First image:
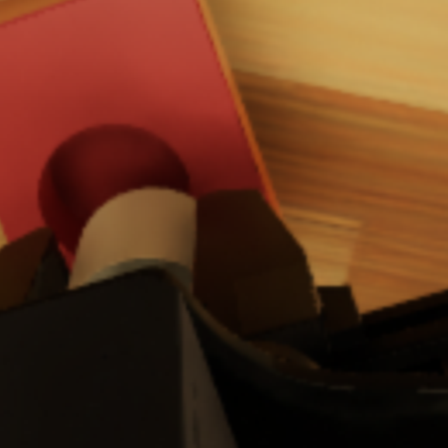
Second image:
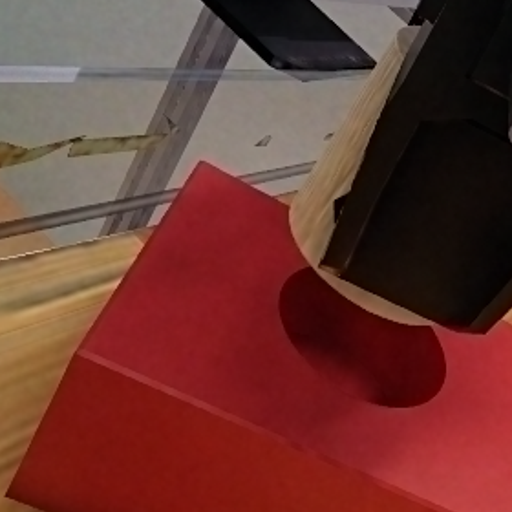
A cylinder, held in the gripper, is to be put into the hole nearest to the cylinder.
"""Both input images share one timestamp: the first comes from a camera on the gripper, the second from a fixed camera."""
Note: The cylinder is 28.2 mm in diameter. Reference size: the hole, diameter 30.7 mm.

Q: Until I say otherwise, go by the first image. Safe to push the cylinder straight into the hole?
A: Not yet. Shift the cylinder 8.7 mm left and 3.8 mm to the near side. Then slide it straight in.
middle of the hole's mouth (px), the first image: [115, 196]
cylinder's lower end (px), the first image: [154, 257]
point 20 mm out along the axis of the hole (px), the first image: [108, 239]
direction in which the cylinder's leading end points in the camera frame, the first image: [-0.03, -0.24, 0.97]
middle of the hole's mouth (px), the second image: [366, 332]
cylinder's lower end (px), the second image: [377, 254]
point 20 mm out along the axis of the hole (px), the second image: [429, 245]
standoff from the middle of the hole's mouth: 18.0 mm
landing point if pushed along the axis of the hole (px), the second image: [320, 336]
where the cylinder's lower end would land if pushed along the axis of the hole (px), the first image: [156, 217]
